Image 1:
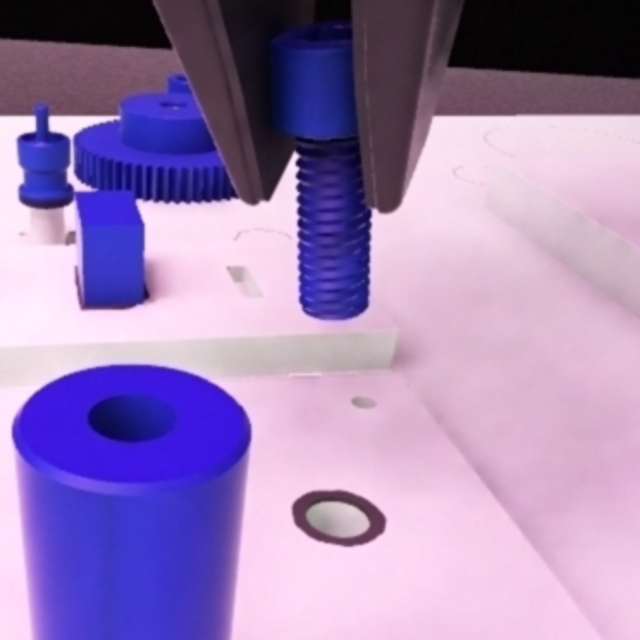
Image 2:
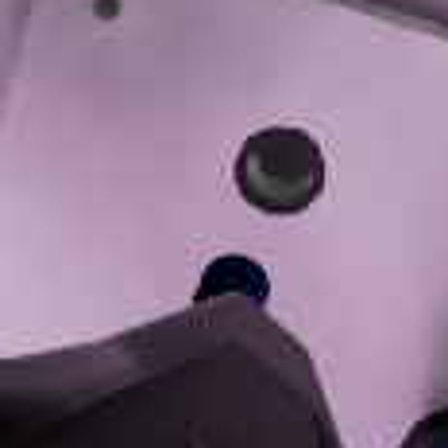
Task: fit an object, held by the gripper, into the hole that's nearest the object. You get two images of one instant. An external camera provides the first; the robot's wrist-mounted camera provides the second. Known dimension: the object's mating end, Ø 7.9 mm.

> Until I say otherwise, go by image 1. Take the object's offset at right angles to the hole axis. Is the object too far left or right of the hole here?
left

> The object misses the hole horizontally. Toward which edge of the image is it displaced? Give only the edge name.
left

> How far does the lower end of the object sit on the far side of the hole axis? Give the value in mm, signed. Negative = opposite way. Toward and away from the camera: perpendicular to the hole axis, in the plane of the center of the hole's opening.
-1.4

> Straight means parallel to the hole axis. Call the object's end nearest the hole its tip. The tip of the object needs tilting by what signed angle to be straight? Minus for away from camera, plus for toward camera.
+4°

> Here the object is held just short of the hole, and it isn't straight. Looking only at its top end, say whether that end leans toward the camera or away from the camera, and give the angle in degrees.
Toward the camera, 4°

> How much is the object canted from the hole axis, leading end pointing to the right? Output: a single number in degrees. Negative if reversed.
7

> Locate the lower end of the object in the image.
(333, 304)

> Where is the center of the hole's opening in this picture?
(338, 516)

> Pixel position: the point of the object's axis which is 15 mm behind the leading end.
(334, 171)

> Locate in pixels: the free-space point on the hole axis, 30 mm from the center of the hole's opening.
(375, 309)

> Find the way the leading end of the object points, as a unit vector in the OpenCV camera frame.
[0.10, 0.79, 0.60]

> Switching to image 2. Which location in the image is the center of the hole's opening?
(280, 171)

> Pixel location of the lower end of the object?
(235, 284)

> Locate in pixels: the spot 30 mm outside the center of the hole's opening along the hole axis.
(253, 245)

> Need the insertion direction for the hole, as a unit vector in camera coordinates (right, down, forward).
[0.21, -0.17, 0.96]

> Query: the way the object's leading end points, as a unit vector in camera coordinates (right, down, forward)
[0.24, -0.31, 0.92]

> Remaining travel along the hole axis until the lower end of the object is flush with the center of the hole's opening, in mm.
30.6 mm

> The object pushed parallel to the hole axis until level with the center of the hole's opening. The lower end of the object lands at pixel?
(265, 203)

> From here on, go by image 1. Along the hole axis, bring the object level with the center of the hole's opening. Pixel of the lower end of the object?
(302, 516)
